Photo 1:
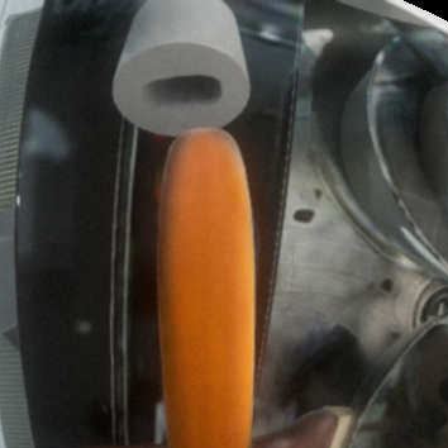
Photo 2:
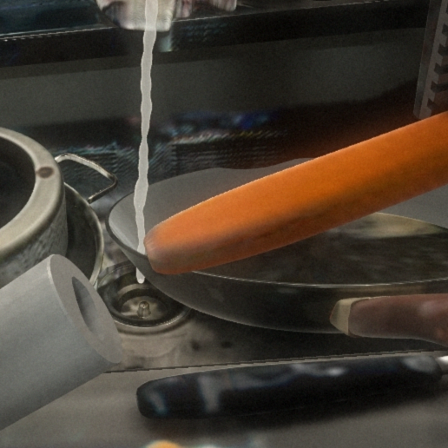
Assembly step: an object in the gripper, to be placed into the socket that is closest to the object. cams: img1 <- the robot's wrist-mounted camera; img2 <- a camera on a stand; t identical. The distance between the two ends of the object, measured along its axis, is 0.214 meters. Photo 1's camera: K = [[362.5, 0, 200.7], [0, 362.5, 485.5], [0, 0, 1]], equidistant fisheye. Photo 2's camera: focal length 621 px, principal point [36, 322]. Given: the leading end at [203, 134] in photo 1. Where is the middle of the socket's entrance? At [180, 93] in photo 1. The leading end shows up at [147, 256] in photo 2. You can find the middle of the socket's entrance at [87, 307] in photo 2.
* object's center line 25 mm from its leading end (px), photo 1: [206, 241]
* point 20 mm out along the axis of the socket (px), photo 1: [178, 141]
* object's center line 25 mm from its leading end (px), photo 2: [255, 216]
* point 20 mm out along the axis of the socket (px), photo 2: [161, 262]
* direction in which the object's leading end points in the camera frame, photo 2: [-0.93, 0.33, 0.17]
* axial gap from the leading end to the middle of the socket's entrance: 17.5 mm
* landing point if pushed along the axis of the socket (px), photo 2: [85, 295]
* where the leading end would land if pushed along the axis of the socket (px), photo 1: [202, 93]

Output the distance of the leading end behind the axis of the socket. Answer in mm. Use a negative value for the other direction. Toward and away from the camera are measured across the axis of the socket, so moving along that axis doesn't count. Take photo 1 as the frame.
0.1

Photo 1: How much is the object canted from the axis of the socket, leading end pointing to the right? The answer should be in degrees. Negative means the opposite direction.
-1

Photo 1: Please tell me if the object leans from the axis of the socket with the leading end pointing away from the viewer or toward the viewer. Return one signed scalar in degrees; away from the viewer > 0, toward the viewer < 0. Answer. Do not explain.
-16

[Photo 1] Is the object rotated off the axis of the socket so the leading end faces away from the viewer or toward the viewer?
toward

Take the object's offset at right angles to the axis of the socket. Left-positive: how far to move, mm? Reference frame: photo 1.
4.7 mm

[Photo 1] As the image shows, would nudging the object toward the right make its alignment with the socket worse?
Yes

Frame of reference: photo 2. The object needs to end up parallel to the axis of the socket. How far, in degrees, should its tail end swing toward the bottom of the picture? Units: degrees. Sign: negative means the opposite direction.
-12

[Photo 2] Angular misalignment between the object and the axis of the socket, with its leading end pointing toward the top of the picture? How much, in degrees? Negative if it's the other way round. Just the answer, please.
12
